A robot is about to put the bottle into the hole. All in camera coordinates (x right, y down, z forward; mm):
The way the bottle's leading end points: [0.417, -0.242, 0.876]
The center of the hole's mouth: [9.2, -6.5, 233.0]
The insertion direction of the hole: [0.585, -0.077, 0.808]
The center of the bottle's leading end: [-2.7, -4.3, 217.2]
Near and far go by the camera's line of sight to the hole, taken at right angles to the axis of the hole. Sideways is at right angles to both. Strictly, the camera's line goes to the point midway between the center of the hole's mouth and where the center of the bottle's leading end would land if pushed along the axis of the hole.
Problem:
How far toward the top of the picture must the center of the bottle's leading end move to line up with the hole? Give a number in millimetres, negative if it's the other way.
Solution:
0.7
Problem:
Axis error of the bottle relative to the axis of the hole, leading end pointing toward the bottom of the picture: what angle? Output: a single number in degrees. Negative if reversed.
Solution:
-10
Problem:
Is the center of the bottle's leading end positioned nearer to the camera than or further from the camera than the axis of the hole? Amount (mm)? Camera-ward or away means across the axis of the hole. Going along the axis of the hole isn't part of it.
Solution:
further, 0.4 mm
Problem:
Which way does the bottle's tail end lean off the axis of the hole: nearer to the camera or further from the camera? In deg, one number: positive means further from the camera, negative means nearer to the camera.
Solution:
-10
